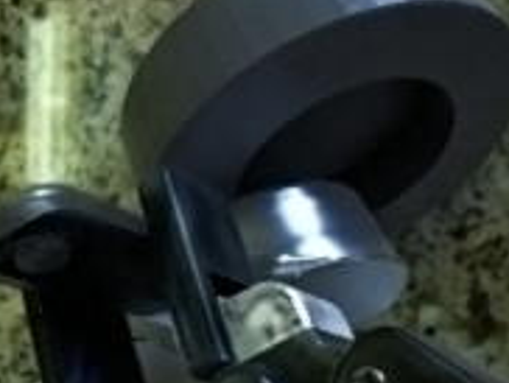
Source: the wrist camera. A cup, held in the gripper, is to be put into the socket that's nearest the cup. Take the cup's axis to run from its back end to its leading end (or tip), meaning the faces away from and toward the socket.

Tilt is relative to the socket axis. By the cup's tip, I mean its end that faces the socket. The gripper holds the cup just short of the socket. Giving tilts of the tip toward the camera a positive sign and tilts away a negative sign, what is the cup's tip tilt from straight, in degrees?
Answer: +3°

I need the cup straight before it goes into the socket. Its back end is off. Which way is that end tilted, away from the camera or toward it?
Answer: Away from the camera.

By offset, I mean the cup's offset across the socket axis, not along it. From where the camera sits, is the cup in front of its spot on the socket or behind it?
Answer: behind

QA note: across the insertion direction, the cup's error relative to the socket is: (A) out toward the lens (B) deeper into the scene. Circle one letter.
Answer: B

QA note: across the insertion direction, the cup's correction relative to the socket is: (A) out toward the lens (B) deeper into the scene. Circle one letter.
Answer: A

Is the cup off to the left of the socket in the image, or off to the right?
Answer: It's off to the left.
